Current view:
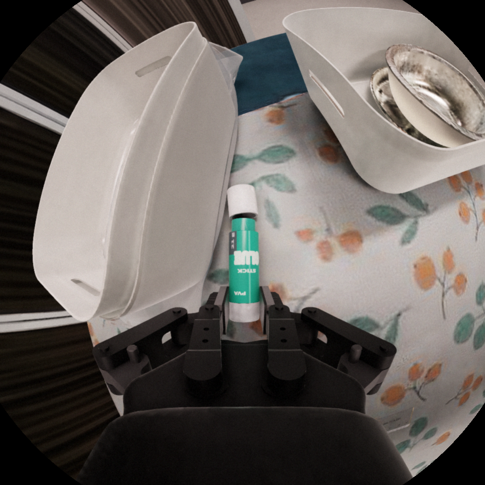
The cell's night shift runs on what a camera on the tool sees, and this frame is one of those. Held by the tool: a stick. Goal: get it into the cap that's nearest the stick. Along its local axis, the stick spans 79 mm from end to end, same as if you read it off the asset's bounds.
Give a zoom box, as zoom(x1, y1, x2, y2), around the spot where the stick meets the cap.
zoom(180, 190, 300, 310)
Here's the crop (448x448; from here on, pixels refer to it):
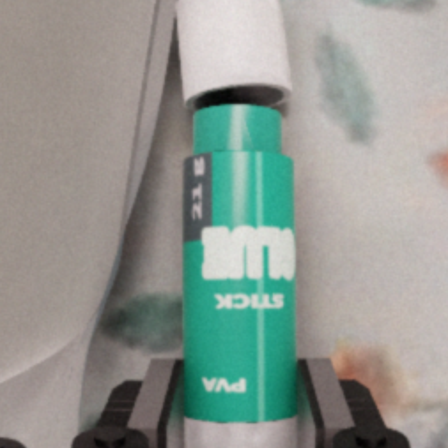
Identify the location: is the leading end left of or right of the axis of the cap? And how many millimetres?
1 mm left
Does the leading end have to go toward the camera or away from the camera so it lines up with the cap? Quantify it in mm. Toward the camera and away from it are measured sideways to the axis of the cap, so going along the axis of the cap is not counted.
2 mm away
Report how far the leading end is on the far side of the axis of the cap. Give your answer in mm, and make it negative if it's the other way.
-2
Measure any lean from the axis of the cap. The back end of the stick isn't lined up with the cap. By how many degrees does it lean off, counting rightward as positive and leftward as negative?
-5°
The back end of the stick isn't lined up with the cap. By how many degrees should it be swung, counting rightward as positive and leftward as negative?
+5°
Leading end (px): (237, 115)
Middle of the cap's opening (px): (238, 100)
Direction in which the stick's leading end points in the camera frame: [-0.01, -0.99, 0.15]
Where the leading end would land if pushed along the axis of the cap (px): (235, 98)
